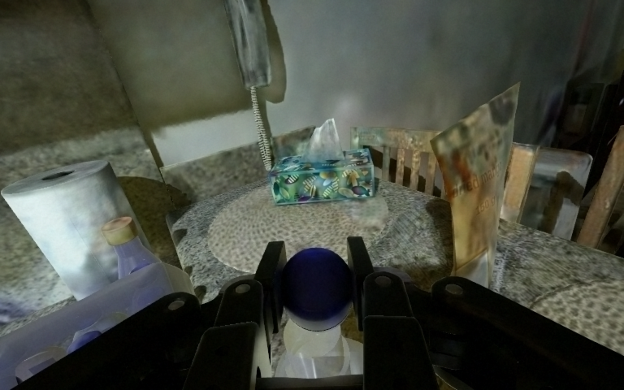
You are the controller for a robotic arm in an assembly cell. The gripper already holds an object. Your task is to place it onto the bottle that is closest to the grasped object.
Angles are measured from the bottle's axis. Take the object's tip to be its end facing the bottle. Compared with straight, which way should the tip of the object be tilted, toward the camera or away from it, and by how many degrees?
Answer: Toward the camera, 25°

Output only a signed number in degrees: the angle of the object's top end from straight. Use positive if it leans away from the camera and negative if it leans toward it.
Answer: -25

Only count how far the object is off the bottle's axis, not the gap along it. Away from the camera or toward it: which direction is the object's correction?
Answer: Toward the camera.

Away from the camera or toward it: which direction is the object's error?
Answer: Away from the camera.

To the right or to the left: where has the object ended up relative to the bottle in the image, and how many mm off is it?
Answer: To the right, 6 mm
